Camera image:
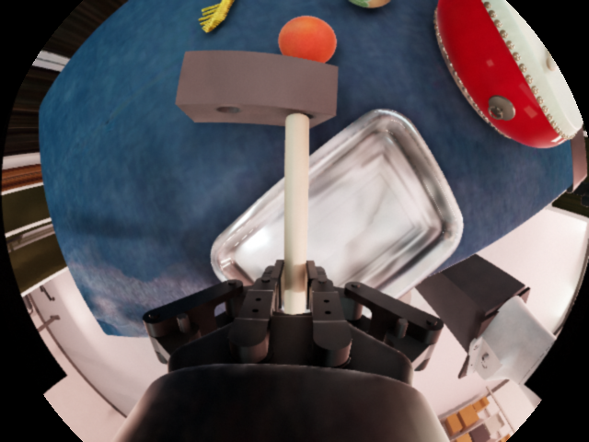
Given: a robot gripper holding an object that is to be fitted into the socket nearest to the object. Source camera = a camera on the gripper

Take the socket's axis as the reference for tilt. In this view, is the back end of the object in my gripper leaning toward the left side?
No
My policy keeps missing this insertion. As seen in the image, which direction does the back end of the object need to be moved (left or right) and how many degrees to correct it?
Left, 3 degrees
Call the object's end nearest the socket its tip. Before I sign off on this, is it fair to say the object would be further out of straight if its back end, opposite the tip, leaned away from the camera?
No
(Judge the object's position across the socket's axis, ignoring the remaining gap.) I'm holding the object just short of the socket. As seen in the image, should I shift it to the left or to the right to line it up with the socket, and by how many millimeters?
To the right, 3.5 mm
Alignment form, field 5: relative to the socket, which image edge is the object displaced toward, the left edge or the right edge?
Left edge
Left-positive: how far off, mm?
3.5 mm
